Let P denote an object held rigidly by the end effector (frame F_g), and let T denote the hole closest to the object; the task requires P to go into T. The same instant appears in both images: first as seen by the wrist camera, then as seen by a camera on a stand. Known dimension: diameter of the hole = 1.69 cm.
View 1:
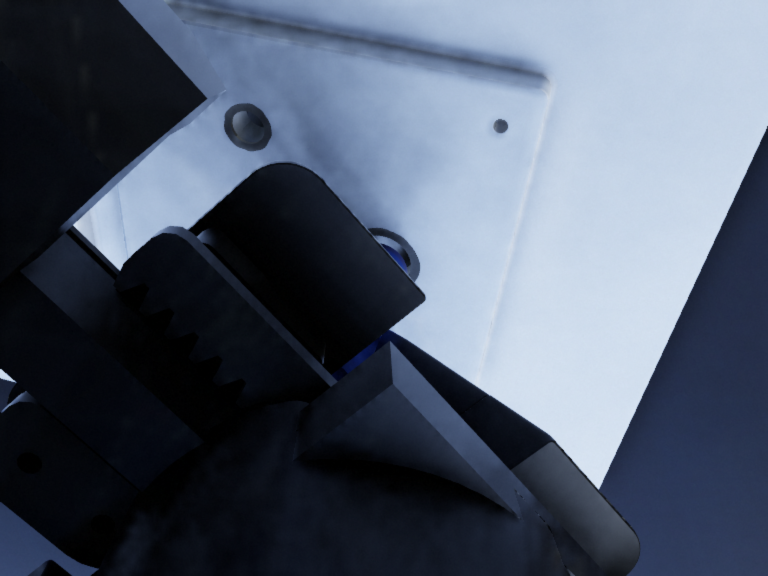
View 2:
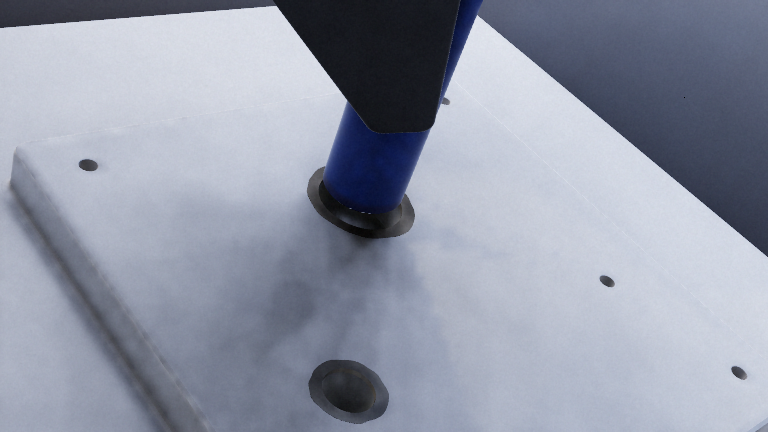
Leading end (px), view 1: [378, 268]
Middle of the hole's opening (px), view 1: [379, 262]
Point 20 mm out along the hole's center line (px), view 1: [360, 307]
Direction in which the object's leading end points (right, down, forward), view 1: [0.25, -0.53, 0.81]
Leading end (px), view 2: [362, 186]
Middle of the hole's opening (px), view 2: [360, 200]
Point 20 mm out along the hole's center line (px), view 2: [393, 117]
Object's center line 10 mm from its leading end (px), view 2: [377, 147]
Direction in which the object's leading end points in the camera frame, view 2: [-0.28, 0.71, 0.64]
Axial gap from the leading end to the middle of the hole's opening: 3 mm
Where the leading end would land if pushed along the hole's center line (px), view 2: [357, 199]
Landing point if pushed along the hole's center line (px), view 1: [381, 261]
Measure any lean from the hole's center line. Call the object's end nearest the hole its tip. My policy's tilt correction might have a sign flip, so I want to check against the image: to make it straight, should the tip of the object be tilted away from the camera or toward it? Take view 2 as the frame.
The tip should be tilted toward the camera.
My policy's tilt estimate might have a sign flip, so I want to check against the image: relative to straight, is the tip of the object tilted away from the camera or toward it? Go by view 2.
The tip is tilted away from the camera.
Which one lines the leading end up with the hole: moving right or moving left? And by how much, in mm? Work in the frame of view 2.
Right, 1 mm
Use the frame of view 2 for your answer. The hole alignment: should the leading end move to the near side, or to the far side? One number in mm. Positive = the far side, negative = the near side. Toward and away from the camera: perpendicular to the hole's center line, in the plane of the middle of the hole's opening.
0
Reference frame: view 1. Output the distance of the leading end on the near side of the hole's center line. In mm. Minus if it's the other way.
1
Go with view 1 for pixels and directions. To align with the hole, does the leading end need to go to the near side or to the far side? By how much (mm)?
Far side, 1 mm
